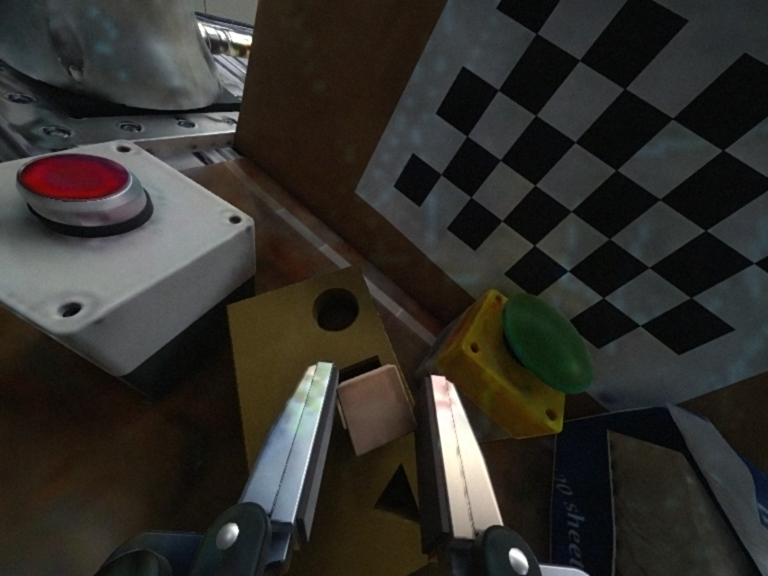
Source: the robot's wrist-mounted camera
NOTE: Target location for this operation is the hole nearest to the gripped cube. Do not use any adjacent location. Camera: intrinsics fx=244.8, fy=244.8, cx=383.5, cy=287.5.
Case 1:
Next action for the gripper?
Tilt the gripped cube's back end 4° left and 9° up in the image, pivoting on its leading end. Move the gripped cube 4.8 mm left and 3.5 mm up in the image. Then guide it straight in.

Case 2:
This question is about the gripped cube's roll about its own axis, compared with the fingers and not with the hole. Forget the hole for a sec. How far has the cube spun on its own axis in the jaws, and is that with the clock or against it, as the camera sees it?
26 degrees against the clock

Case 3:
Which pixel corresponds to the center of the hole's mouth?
x=362, y=389

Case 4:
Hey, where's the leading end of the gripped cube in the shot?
x=373, y=399

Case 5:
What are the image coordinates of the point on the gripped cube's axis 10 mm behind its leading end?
x=375, y=403

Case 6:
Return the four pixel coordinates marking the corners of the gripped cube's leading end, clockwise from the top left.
x=340, y=382, x=389, y=363, x=407, y=415, x=356, y=437

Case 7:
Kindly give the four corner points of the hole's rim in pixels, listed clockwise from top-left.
x=328, y=374, x=377, y=354, x=397, y=406, x=344, y=430

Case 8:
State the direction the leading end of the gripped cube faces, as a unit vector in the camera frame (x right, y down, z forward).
[-0.09, 0.28, 0.96]

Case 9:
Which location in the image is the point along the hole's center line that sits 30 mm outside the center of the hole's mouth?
x=356, y=384

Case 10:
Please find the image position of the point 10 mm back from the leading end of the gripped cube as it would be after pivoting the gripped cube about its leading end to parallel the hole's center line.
x=373, y=398

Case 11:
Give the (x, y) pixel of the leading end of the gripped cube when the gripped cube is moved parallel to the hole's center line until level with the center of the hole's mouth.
x=373, y=399

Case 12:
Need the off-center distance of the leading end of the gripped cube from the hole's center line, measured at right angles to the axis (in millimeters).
5.9
